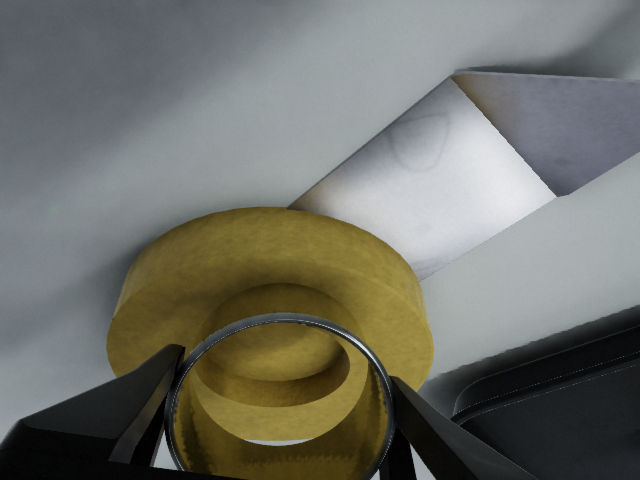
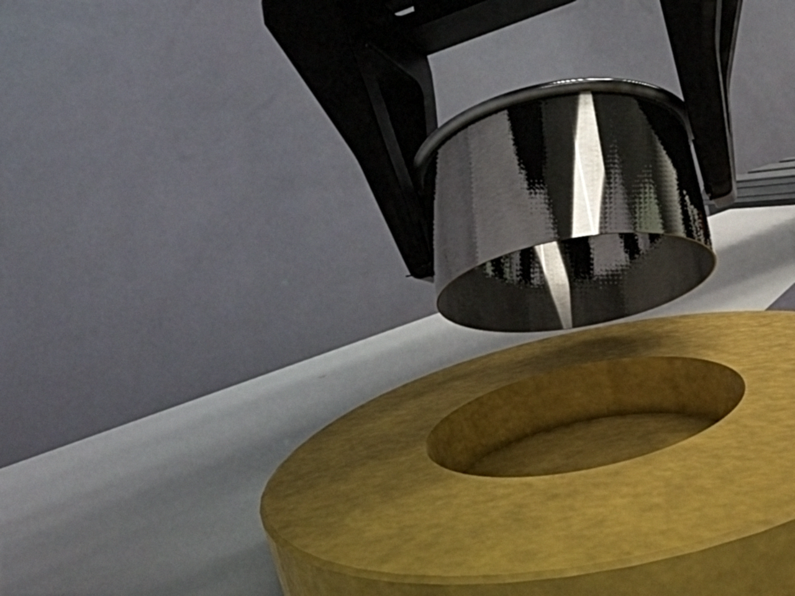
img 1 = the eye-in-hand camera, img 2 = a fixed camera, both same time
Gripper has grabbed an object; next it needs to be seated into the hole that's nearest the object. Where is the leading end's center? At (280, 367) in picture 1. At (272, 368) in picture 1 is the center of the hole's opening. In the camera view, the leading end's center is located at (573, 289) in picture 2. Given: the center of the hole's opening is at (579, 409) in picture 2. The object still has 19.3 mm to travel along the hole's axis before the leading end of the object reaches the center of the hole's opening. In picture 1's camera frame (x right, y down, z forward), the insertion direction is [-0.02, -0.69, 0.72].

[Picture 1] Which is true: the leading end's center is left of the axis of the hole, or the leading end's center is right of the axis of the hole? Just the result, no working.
Right
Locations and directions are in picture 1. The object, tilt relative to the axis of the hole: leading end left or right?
Left
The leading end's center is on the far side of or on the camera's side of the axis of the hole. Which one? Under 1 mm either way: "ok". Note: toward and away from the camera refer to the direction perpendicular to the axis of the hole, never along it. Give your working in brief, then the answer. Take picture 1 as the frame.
Picture 1: leading end at (280, 367), hole at (272, 368)
Picture 2: leading end at (573, 289), hole at (579, 409)
Let g be the gap along the axis, d the offset away from picture 1's camera, and s the offset to the right in picture 1
s ≈ 3.1 mm
In picture 1 it looks -0.3 mm out along the axis: 0.84 g + 0.54 d = -0.3
In picture 2 it looks 27.8 mm out along the axis: 0.95 g - 0.31 d - 0.02 s = 27.8
Solving: g = 19.3 mm, d = -30.6 mm
Answer: Camera's side
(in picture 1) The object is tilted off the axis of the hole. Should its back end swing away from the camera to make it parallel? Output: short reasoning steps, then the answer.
If it were straight, the object would be seen about 57° from end-on
It's seen about 27° from end-on
Its back end leans 57 - 27 = 30° towards the camera, so its leading end points away from the camera
Answer: Yes
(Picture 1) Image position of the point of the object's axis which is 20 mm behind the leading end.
(281, 396)
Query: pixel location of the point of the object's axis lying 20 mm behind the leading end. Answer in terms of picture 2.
(560, 212)
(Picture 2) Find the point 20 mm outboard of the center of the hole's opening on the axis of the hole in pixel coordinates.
(557, 318)
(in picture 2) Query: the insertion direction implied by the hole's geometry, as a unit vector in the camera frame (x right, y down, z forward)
[0.25, 0.95, 0.16]
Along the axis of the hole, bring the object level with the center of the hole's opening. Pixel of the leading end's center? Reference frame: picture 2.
(591, 365)
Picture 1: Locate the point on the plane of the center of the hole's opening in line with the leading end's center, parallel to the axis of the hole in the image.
(282, 325)
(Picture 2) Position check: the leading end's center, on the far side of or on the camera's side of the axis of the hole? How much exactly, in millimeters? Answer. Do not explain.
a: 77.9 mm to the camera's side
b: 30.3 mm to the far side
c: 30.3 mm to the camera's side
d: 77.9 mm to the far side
b
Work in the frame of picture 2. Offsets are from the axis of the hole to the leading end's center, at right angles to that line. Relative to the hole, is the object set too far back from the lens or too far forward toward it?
Too far back from the lens, 30.3 mm.
